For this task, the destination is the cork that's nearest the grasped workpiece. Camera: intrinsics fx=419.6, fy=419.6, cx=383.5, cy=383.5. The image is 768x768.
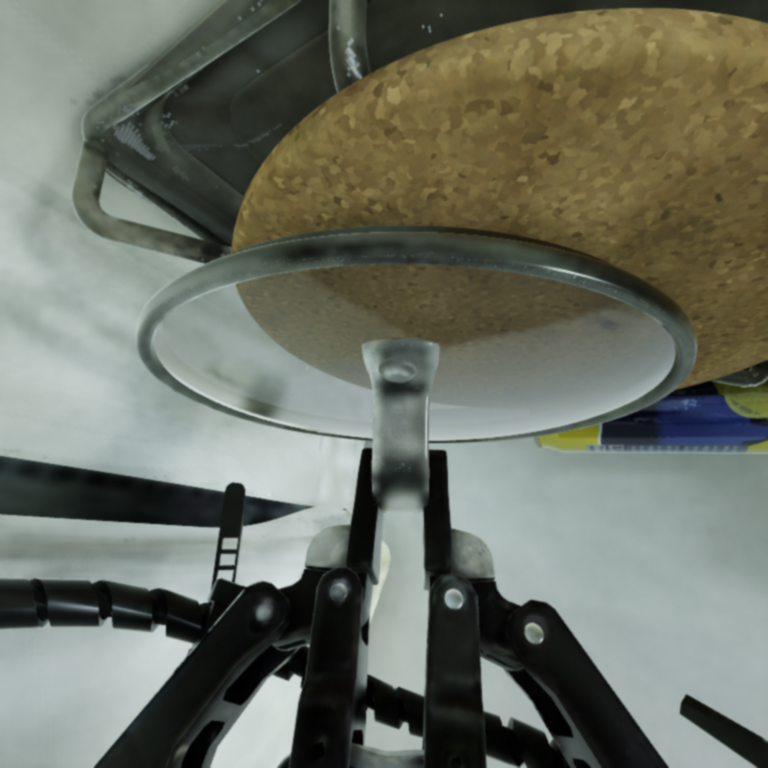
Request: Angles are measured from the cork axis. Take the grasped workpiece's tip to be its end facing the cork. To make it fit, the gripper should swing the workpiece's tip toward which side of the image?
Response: Right
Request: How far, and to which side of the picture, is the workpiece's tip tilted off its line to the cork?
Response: 3.0° to the left
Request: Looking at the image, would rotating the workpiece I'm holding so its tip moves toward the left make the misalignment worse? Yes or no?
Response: Yes
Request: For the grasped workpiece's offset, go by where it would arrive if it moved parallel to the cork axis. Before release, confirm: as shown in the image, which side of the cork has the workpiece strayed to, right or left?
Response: Left
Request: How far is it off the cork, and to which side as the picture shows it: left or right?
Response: 33.9 mm to the left
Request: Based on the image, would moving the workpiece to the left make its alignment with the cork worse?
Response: Yes
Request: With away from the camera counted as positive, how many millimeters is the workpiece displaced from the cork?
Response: 6.7 mm
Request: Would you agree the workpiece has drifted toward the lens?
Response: No
